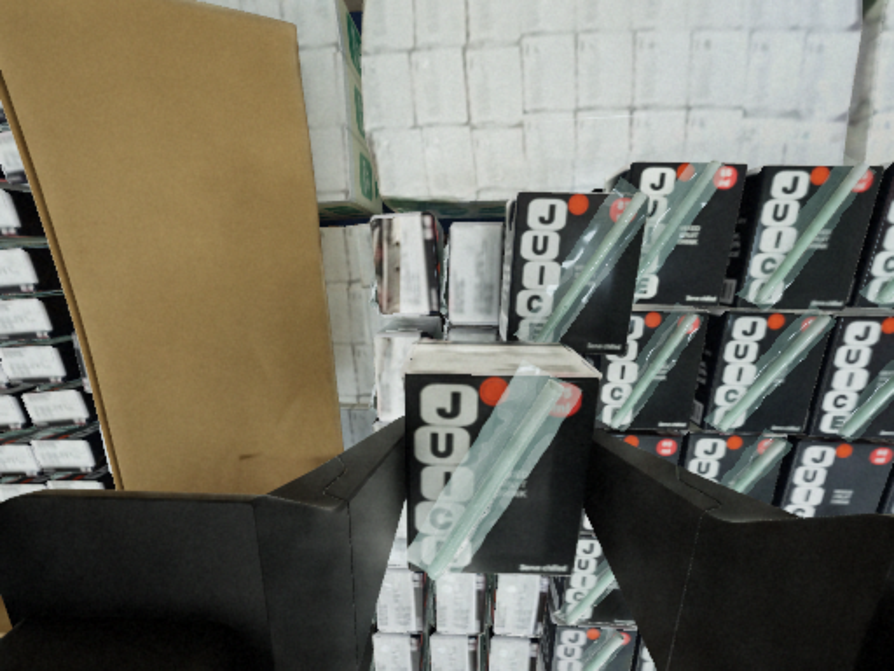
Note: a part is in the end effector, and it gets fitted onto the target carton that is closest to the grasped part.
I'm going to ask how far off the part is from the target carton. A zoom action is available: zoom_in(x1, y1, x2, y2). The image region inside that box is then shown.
zoom_in(350, 290, 610, 550)
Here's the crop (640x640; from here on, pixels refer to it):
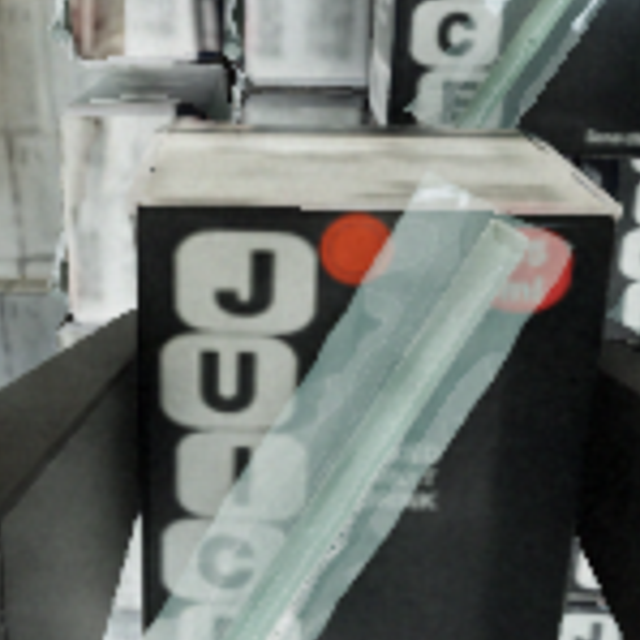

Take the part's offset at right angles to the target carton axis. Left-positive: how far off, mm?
-1.9 mm

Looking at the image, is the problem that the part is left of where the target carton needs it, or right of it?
It's right of it.

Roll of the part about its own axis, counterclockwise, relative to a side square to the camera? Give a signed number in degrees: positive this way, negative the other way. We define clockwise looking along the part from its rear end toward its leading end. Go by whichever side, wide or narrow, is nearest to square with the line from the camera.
-12

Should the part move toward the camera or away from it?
away

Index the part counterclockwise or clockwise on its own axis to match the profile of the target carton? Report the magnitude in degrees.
clockwise, 1 degree

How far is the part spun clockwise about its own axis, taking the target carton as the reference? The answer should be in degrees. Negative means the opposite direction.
-1
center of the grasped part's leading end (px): (333, 323)
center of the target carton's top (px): (310, 213)
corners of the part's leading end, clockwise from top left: (168, 117), (518, 124), (478, 506), (171, 498)
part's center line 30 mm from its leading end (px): (359, 462)
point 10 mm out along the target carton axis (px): (312, 230)
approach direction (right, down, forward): [0.05, -0.22, 0.97]
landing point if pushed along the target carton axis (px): (318, 198)
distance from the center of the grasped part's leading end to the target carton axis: 3.6 mm
